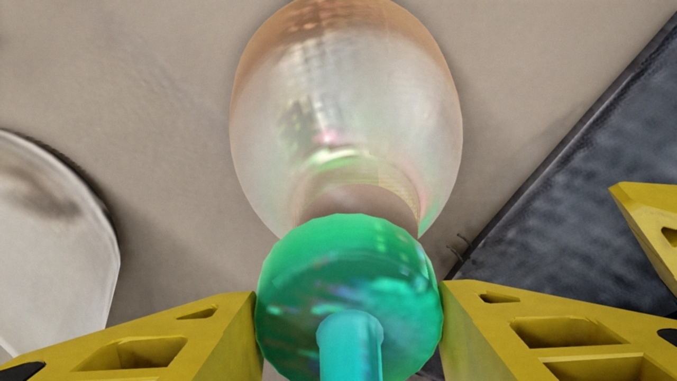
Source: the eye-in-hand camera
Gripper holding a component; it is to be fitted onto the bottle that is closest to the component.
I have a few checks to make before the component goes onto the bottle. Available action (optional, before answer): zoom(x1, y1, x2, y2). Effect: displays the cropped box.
zoom(170, 81, 470, 381)
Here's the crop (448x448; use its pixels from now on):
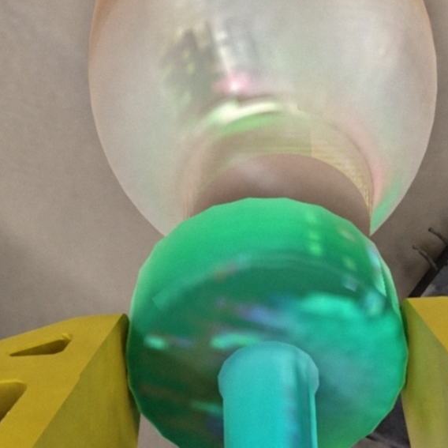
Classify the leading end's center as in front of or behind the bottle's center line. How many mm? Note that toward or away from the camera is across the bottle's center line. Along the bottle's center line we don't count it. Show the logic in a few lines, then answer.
Leading end at (263, 308), bottle at (280, 232)
Gap along the axis ≈ 12.4 mm
Pushed straight on, it lands at (259, 251)
Its miss has a component of 16.3 px away from the viewer
Scale that way ≈ 6.26 px/mm
Offset = 16.3 / 6.26 = 2.6 mm
So: behind, 2.6 mm
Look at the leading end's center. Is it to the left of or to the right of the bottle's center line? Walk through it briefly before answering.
Leading end at (263, 308), bottle at (280, 232)
Gap along the axis ≈ 12.4 mm
Pushed straight on, it lands at (259, 251)
Its miss has a component of 22.7 px to the left
Scale that way ≈ 7.46 px/mm
Offset = 22.7 / 7.46 = 3.0 mm
So: left
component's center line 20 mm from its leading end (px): (271, 428)
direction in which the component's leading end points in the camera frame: [-0.03, -0.46, 0.89]
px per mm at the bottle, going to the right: 7.5
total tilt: 1°
